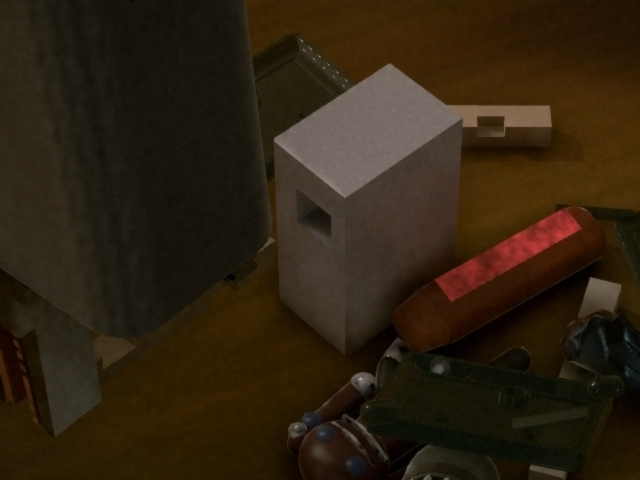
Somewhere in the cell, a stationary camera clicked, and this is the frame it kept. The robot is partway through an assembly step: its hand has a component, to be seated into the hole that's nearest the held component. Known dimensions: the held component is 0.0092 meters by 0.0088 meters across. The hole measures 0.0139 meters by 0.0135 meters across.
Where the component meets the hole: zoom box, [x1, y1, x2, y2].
[220, 140, 390, 310]
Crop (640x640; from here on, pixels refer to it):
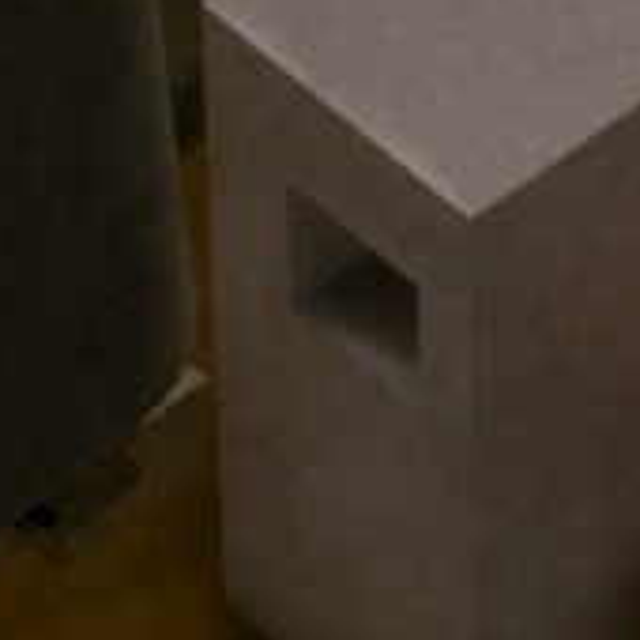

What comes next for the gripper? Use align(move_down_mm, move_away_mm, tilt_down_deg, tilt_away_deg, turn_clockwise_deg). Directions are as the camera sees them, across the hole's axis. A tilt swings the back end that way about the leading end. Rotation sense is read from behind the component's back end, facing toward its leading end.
align(2.0, 6.5, 0, 11, 2)
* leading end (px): (157, 394)
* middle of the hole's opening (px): (353, 296)
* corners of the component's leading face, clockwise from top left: (112, 316), (209, 378), (202, 473), (106, 411)
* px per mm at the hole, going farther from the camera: 6.1
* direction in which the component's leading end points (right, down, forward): [0.66, -0.46, 0.60]

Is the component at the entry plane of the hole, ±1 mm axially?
no
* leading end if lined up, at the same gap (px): (142, 440)
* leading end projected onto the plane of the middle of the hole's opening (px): (370, 250)
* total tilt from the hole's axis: 11°
